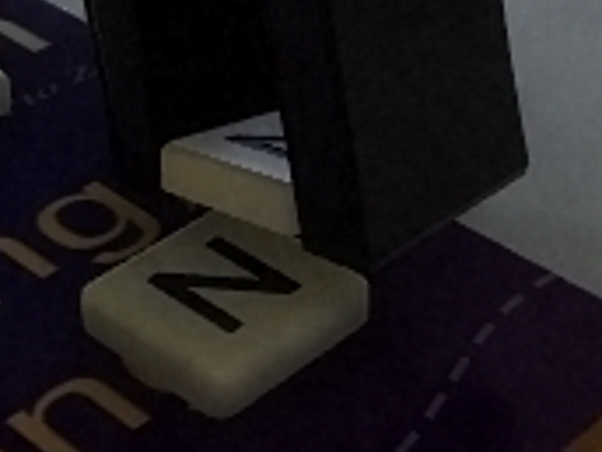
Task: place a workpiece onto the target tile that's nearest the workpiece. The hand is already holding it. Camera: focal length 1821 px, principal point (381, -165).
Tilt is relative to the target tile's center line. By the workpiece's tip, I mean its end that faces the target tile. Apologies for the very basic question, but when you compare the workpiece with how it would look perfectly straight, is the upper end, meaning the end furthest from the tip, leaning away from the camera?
Yes

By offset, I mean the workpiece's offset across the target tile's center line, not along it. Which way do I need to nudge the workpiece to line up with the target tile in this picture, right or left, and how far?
Left, 7.3 mm

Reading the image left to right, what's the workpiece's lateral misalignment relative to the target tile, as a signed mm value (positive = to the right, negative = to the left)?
+7.3 mm

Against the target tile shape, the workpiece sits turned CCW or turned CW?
CW

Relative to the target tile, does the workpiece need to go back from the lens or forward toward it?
Forward toward the lens, 6.4 mm.
